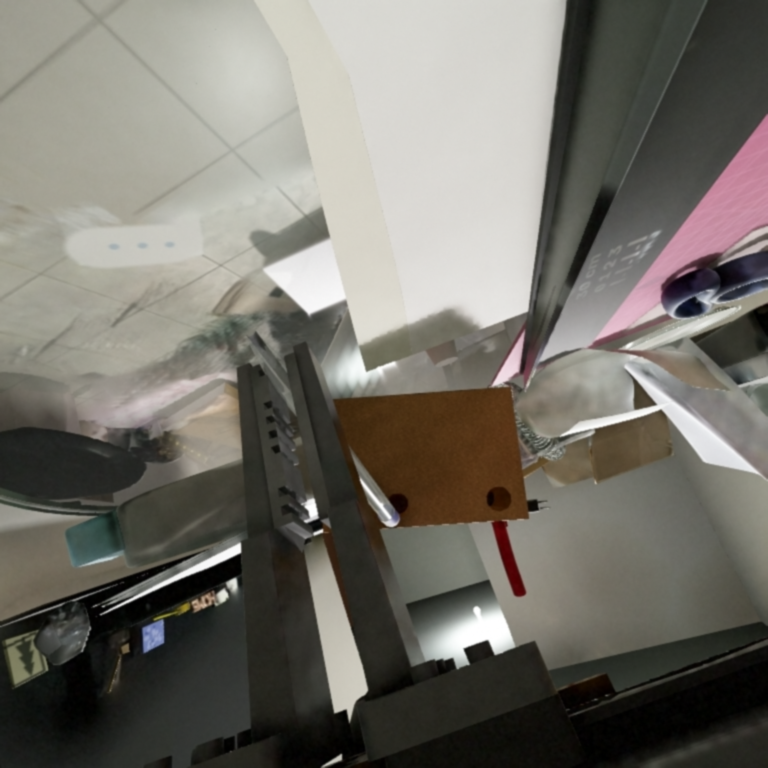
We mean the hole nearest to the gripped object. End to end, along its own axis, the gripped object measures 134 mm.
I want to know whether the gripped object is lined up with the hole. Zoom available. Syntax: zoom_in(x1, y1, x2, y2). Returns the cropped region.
zoom_in(350, 470, 450, 570)
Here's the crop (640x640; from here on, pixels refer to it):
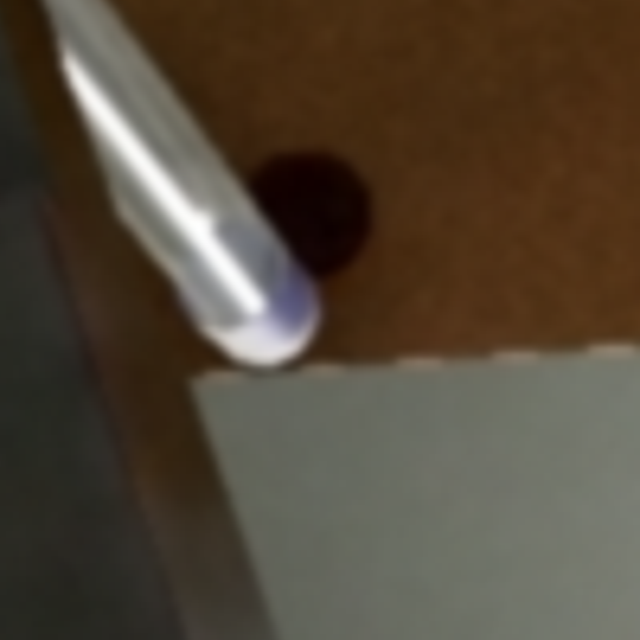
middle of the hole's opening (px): [304, 229]
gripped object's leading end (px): [267, 311]
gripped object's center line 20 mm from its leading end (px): [195, 220]
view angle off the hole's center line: 1.7 deg
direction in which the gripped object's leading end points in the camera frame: [0.26, 0.55, 0.79]
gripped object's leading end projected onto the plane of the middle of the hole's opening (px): [269, 302]
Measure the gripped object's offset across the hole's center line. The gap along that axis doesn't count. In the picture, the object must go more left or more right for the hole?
More right
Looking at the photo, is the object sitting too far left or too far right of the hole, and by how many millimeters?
Too far left, 2.7 mm
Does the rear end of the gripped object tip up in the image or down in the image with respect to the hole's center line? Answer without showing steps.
up
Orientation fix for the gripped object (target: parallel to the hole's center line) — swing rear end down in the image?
yes
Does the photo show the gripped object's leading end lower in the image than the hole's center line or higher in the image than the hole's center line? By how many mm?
5.4 mm lower
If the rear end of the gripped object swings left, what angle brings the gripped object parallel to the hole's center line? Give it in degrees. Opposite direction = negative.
-13.2
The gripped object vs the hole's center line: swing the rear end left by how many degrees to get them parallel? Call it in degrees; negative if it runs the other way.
-13.2
